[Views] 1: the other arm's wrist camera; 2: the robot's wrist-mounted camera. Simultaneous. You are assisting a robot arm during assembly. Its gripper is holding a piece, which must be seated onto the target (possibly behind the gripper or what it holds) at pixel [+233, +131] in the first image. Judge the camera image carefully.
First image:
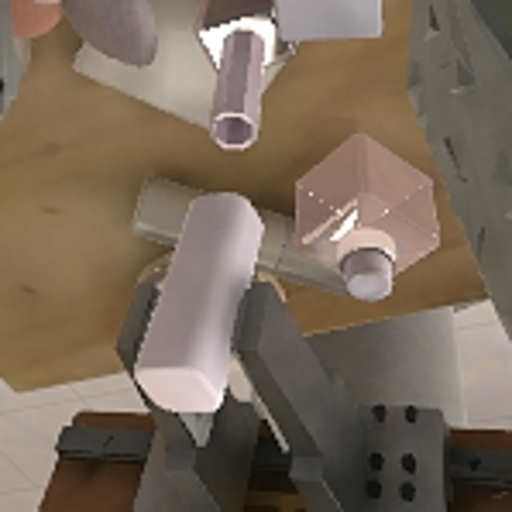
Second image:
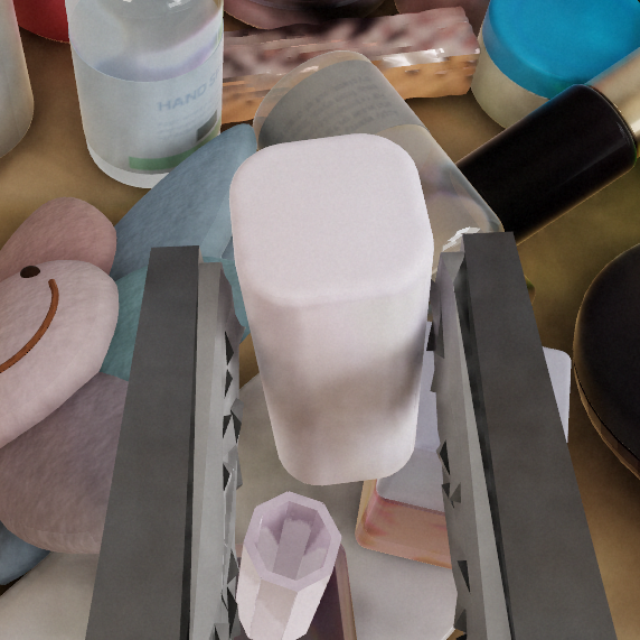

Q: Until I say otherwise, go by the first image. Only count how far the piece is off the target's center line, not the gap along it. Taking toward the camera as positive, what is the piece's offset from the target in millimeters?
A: 5.2 mm
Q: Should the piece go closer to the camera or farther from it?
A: Farther
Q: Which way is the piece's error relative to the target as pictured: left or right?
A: Right
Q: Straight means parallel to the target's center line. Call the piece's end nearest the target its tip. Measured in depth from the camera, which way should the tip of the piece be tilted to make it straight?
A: Away from the camera
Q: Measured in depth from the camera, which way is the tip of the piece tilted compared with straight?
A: Toward the camera
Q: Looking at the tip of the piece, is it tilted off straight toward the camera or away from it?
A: Toward
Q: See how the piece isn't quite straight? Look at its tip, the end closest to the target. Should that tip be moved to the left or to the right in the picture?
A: Left
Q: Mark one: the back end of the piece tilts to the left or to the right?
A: left
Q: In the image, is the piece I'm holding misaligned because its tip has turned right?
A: Yes
